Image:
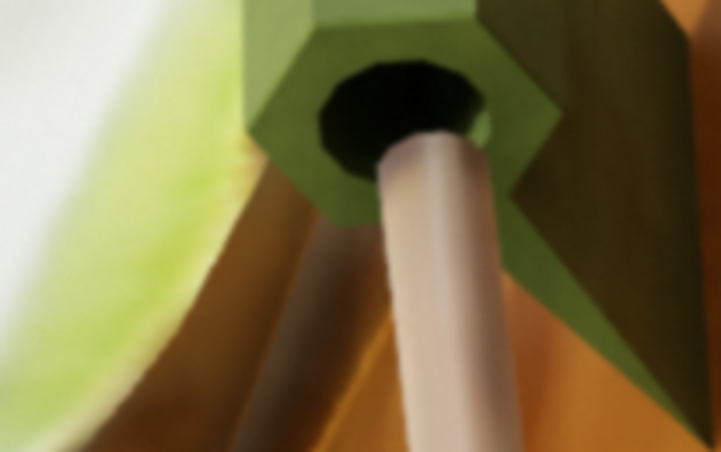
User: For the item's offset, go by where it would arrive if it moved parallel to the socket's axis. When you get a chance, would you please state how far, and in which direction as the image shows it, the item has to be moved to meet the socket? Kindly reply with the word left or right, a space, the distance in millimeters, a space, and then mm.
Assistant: left 2 mm
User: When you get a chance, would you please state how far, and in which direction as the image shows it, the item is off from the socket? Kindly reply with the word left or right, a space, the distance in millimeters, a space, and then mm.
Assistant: right 2 mm
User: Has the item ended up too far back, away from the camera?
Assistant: Yes
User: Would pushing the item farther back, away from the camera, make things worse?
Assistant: Yes
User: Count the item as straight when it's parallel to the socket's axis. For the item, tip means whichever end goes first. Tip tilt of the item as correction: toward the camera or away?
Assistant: As correction, the tip should be tilted 3.3° away from the camera.
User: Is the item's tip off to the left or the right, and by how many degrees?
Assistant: The left, 3.3°
